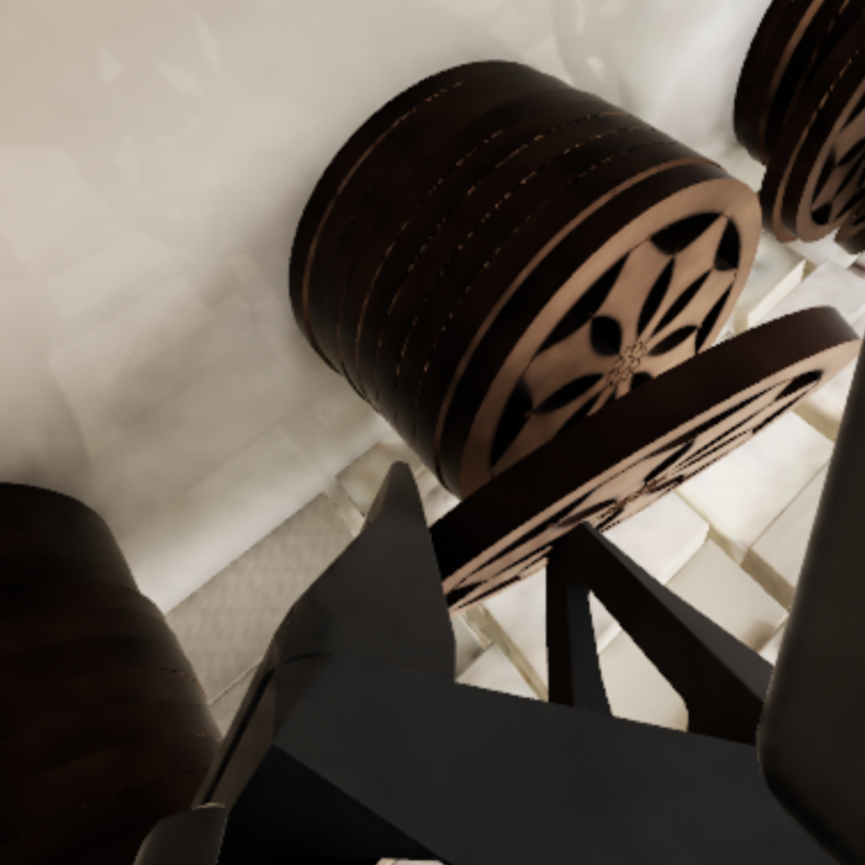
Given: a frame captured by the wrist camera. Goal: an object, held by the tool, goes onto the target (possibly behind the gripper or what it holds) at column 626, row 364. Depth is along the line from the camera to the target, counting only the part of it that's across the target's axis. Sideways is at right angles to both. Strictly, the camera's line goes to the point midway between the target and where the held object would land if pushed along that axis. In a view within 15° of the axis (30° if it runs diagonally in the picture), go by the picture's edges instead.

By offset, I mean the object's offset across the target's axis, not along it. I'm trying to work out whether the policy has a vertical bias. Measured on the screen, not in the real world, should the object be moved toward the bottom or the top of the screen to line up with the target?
Top
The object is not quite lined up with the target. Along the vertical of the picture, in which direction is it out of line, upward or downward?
Downward
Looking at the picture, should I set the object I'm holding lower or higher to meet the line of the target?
higher
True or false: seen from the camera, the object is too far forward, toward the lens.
True
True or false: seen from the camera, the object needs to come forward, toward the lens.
False
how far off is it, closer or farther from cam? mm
closer, 31.9 mm
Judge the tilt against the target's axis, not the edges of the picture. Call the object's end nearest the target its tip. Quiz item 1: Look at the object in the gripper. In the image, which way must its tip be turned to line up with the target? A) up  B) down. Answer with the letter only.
B
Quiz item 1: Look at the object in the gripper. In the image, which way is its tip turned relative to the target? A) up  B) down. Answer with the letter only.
A
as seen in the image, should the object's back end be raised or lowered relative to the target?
it should be raised.
